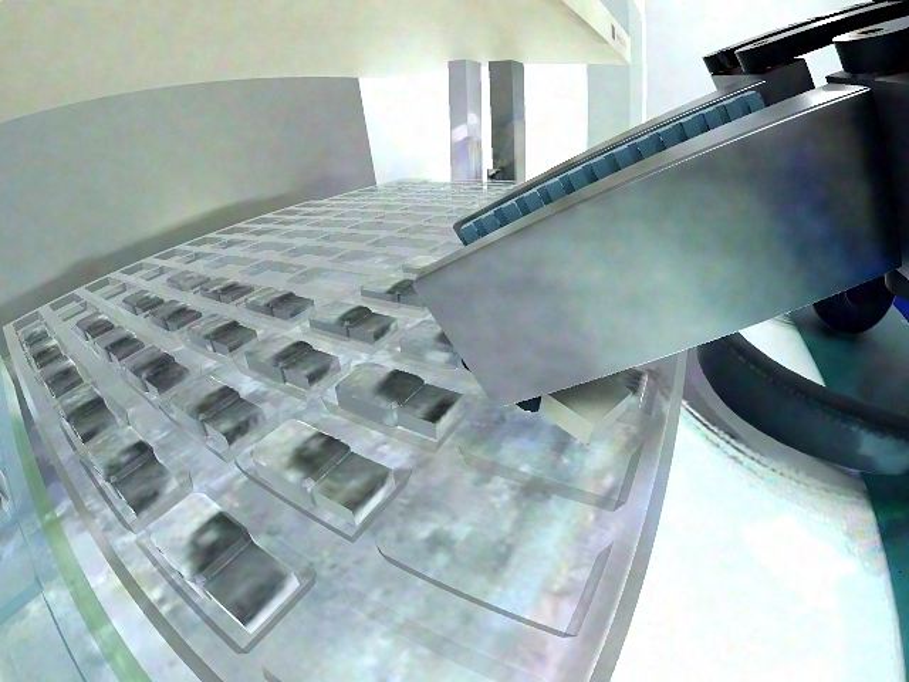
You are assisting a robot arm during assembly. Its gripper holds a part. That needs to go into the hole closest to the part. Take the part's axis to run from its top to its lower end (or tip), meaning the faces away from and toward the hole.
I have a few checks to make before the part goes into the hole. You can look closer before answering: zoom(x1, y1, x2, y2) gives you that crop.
zoom(420, 240, 850, 670)
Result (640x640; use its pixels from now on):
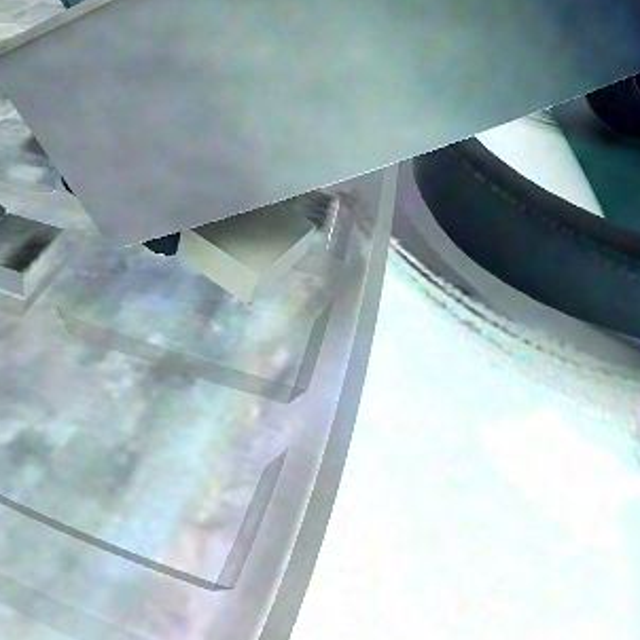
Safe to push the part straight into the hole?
Not yet. Swing the part's top 6.7° left and 4.2° away from the camera, pivoting on its lower end. Roll it 19.0° counterclockwise, as seen from its top. Shift the part 3.8 mm right and 1.9 mm away from the camera. Then push it straight in.
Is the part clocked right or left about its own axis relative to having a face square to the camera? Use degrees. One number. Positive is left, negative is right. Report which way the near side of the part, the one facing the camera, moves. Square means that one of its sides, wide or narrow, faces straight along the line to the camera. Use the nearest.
+31.9
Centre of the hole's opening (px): (199, 302)
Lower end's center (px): (177, 222)
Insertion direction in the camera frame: [0.04, 0.88, 0.47]
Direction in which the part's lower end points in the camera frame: [-0.05, 0.83, 0.56]
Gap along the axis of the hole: 14.1 mm
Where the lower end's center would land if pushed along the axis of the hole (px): (170, 309)
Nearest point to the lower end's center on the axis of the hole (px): (209, 216)
